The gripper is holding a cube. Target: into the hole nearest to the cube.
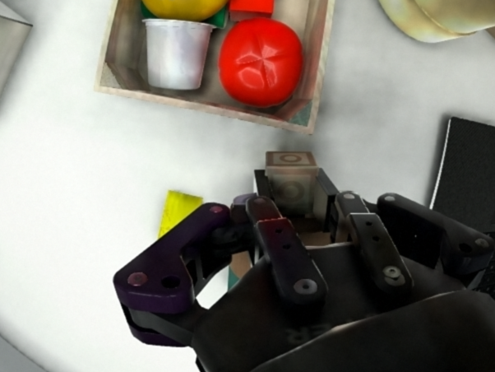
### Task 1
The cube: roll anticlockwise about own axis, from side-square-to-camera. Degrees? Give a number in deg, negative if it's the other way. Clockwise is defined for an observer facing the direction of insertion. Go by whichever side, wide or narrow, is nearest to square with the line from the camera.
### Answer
+4
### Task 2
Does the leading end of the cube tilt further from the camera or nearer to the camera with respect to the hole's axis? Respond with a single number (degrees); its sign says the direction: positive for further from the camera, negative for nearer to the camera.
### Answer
+7
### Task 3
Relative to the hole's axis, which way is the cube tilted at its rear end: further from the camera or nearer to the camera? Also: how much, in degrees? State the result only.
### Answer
Nearer, 7°
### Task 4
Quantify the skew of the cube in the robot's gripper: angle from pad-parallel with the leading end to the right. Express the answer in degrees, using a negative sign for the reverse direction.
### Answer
0
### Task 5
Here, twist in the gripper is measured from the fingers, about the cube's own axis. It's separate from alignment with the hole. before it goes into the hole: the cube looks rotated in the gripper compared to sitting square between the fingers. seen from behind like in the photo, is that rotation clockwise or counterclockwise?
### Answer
clockwise
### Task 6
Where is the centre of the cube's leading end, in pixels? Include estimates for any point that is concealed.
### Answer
[288, 203]
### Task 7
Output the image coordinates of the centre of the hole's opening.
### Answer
[287, 208]
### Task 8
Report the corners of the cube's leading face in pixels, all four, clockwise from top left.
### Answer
[265, 193], [309, 193], [315, 214], [264, 214]
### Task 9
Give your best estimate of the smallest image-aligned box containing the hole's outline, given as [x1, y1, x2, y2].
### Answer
[261, 199, 316, 217]
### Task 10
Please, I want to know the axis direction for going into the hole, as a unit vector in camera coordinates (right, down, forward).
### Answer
[-0.03, 0.99, 0.14]
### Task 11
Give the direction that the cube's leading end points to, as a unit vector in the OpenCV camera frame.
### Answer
[0.02, 0.97, 0.25]
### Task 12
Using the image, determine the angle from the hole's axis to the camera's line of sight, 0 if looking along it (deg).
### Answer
69°
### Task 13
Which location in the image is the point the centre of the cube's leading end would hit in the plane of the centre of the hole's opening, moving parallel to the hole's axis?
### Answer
[288, 208]
